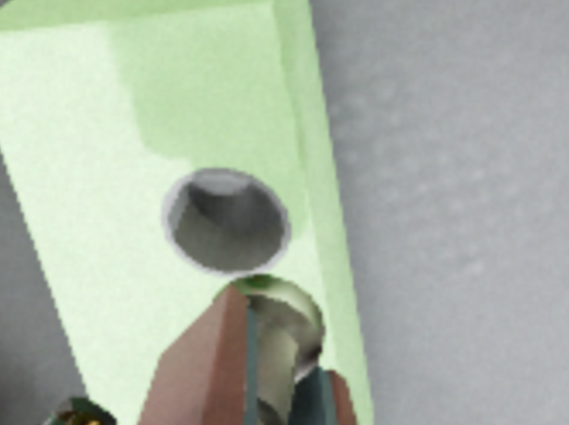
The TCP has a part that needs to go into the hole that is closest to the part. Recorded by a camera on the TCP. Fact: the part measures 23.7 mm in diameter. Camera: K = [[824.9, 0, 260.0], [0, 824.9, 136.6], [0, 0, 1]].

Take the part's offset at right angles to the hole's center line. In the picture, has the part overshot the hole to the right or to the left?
It has overshot to the right.
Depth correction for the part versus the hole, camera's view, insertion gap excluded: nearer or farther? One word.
nearer
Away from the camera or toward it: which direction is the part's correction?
Toward the camera.
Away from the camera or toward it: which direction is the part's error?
Away from the camera.
